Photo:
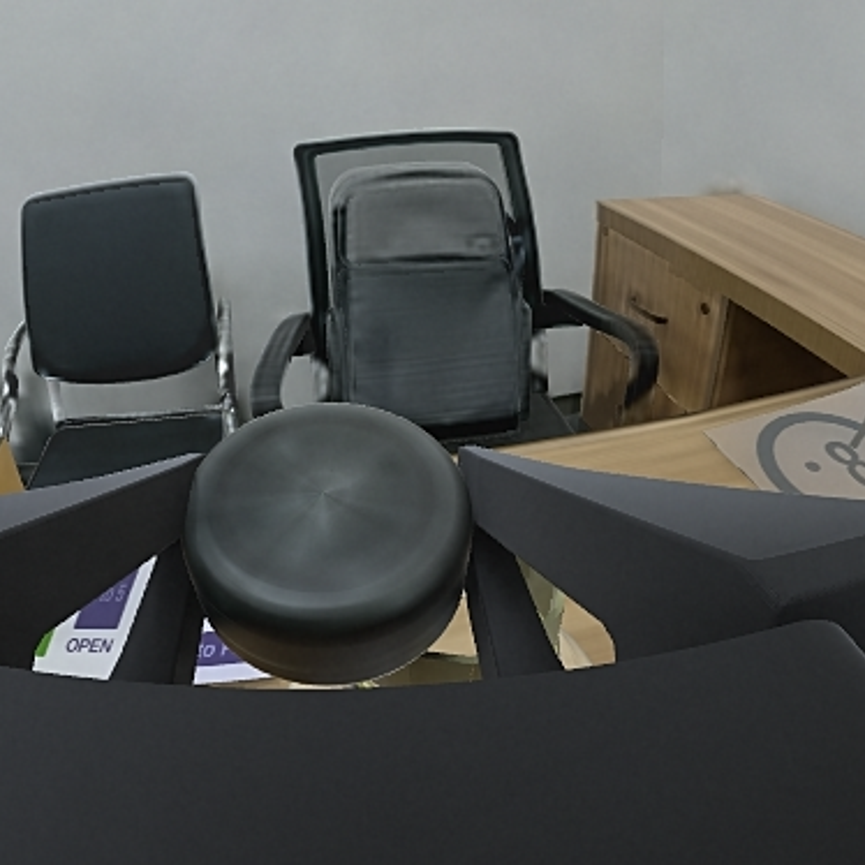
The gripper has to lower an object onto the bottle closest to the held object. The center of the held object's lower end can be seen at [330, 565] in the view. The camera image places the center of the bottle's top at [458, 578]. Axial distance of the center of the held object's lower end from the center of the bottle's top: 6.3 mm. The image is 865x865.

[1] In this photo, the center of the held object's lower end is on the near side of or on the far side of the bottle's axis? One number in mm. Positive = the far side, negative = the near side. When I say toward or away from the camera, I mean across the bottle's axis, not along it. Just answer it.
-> -2.5
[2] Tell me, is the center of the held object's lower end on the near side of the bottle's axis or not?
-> Yes
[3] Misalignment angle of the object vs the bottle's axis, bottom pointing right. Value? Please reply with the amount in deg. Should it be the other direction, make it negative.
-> -2.1
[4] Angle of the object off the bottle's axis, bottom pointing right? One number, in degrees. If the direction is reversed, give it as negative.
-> -2.1
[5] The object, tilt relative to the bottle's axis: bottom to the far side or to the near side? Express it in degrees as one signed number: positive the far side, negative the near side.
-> 12.6
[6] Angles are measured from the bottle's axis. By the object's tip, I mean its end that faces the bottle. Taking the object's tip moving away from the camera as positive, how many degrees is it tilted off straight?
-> 12.6°
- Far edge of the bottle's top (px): [449, 510]
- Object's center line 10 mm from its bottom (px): [326, 528]
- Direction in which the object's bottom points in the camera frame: [0.04, 0.81, 0.59]
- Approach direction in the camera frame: [0.06, 0.92, 0.40]
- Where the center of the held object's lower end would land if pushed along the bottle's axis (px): [333, 593]
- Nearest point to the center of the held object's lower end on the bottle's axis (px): [460, 550]
